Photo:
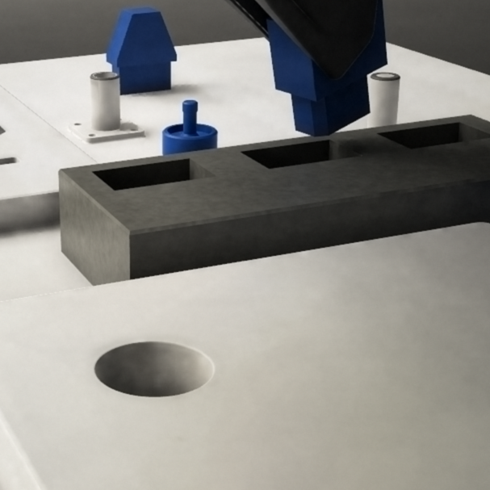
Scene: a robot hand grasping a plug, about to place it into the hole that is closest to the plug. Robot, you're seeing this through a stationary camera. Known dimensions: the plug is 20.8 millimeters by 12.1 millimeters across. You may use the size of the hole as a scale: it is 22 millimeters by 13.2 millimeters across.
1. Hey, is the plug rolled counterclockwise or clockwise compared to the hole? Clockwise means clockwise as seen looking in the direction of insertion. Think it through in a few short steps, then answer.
Across its bottom, its midline runs from (308, 134) to (363, 105)
Matched to the hole, that would run from (302, 132) to (369, 107)
So it's rolled about 14° counterclockwise
So: Counterclockwise
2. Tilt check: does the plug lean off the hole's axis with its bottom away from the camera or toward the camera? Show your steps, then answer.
Bottom at (336, 119)
10 mm back along its center line: (331, 76)
If it were straight, that would be at (338, 73)
The difference has a component of 1.9 px toward the camera
At about 1.09 px/mm, that's 1.9 / 1.09 = 1.7 mm
Its back end leans asin(1.7 / 10) = 10° that way, so its bottom points away from the camera
So: Away
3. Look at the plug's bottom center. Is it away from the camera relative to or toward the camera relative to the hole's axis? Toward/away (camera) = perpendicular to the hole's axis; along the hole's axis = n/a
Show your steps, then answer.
Bottom at (336, 119), hole at (300, 153)
Gap along the axis ≈ 5.7 mm
Pushed straight in, it lands at (334, 145)
Its miss has a component of 9.5 px away from the camera
Scale that way ≈ 1.35 px/mm
Offset = 9.5 / 1.35 = 7.0 mm
So: Away
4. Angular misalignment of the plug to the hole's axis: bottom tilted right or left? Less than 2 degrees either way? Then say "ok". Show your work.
Bottom at (336, 119)
10 mm back along its center line: (331, 76)
If it were straight, that would be at (338, 73)
The difference has a component of 7.0 px left
At about 4.86 px/mm, that's 7.0 / 4.86 = 1.4 mm
Its back end leans asin(1.4 / 10) = 8° that way, so its bottom points right
So: Right
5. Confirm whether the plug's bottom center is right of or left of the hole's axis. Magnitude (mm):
Right, 7.1 mm
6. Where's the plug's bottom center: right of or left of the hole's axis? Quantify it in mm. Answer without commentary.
Right, 7.1 mm
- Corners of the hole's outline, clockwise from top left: (239, 151), (329, 139), (362, 155), (269, 168)
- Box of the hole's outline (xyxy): [239, 139, 362, 168]
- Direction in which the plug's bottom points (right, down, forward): [0.20, 0.85, 0.48]
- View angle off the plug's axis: 64 degrees
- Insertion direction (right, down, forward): [0.03, 0.93, 0.36]
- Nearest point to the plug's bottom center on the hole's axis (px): (301, 127)
